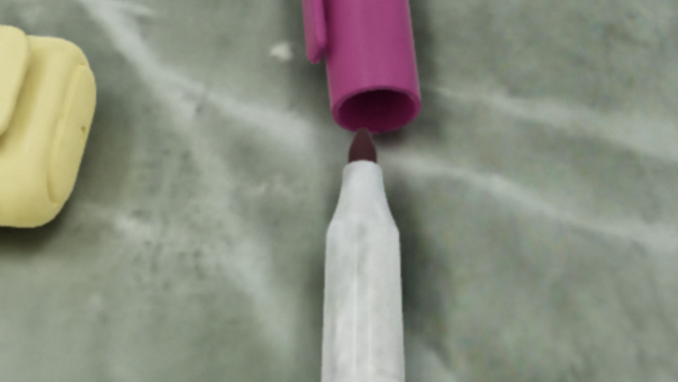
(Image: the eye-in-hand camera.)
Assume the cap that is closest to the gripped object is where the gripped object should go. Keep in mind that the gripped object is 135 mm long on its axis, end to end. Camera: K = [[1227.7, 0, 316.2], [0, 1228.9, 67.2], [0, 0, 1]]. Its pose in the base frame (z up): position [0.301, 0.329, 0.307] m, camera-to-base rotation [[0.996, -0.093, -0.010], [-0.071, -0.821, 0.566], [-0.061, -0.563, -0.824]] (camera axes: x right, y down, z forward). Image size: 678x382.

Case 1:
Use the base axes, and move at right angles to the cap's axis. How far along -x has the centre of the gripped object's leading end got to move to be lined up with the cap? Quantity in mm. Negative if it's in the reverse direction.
-2.0
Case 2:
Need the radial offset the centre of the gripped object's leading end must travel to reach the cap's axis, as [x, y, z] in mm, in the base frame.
[2.0, 0.0, -3.4]
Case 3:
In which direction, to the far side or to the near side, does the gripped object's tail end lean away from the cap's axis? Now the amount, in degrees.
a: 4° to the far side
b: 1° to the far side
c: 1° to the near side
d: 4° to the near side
d
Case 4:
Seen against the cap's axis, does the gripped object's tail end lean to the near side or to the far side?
near side
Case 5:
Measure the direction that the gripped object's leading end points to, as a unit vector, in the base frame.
[0.09, 0.99, -0.06]
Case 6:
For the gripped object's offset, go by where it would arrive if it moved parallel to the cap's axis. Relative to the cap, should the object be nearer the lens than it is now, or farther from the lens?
Farther
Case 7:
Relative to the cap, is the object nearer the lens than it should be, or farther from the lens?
Nearer
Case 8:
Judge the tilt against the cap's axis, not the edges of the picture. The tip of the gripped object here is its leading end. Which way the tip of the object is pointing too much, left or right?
It points too much to the right.
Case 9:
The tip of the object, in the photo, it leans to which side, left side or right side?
right
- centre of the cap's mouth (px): (376, 111)
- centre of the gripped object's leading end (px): (362, 129)
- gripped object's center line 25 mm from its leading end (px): (362, 329)
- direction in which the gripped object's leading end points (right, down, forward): [0.02, -0.79, 0.61]
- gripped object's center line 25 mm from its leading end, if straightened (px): (384, 334)
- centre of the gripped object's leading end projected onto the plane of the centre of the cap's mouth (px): (359, 97)
